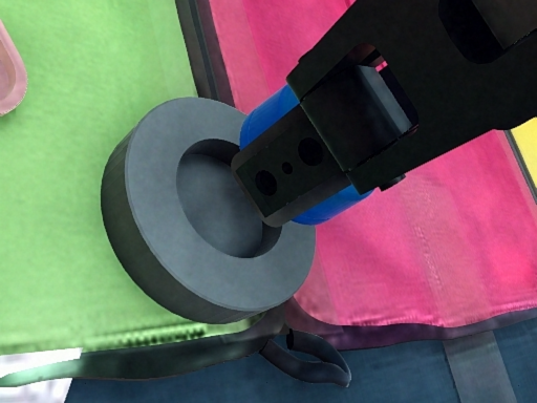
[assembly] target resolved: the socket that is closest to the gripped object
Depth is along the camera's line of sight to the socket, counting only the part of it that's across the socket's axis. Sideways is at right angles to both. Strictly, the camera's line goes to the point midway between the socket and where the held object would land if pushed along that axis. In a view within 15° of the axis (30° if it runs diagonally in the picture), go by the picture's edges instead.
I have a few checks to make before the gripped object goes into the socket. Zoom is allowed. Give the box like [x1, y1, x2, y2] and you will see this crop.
[140, 70, 370, 300]
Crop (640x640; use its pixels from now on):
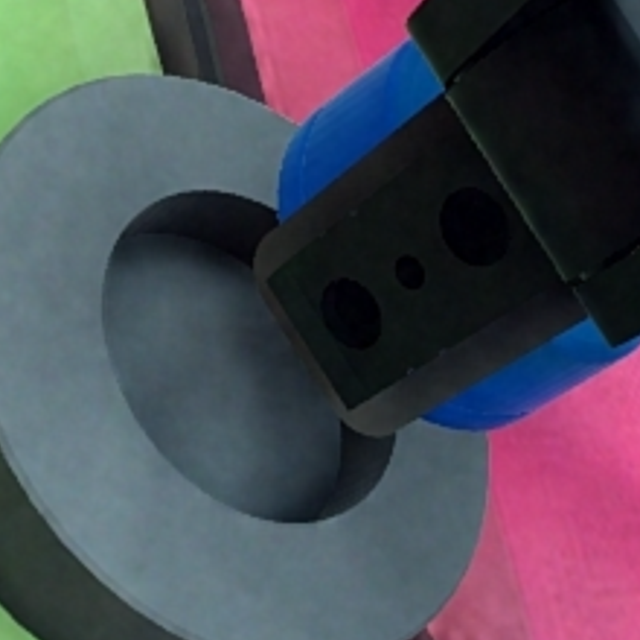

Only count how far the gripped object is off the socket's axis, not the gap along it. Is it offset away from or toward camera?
Away

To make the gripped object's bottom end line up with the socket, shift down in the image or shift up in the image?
Up

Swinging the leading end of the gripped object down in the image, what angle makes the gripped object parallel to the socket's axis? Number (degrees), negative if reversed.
0
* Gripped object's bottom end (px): (420, 265)
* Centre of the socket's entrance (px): (260, 351)
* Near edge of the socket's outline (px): (142, 430)
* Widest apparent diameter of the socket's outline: 363 px
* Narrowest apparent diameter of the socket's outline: 256 px
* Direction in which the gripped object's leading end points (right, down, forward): [-0.62, 0.40, 0.67]
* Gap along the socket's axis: 24.2 mm
